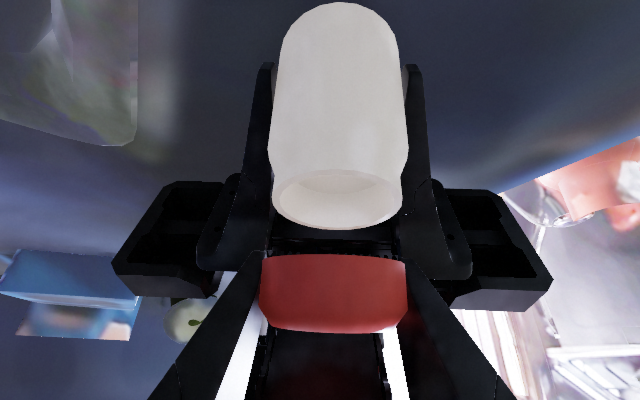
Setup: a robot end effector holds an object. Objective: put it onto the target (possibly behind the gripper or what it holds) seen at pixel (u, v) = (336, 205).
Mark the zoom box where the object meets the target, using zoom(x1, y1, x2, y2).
zoom(230, 120, 470, 360)
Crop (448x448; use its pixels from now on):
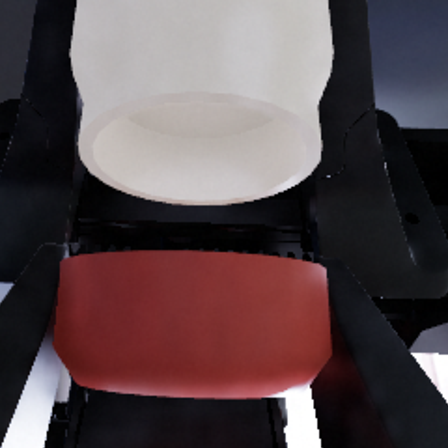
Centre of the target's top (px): (198, 160)
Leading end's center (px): (191, 269)
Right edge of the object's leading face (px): (322, 272)
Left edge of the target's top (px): (79, 157)
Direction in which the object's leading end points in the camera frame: [0.03, -0.94, 0.33]
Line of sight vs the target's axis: 63°
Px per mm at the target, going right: 7.0
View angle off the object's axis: 84°
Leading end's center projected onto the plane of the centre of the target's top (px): (192, 206)
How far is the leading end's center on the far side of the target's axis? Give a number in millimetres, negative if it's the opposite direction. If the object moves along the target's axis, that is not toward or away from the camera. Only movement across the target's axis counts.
17.5
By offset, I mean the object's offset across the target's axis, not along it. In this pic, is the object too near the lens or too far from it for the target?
Too far
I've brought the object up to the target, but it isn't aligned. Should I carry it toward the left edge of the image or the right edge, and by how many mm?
The right edge, 0.7 mm
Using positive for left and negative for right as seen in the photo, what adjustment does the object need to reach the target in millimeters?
-0.7 mm
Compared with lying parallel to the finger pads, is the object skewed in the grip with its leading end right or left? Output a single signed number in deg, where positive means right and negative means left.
-1
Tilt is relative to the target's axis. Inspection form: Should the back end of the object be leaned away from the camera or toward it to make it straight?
The back end should be leaned 9° toward the camera.
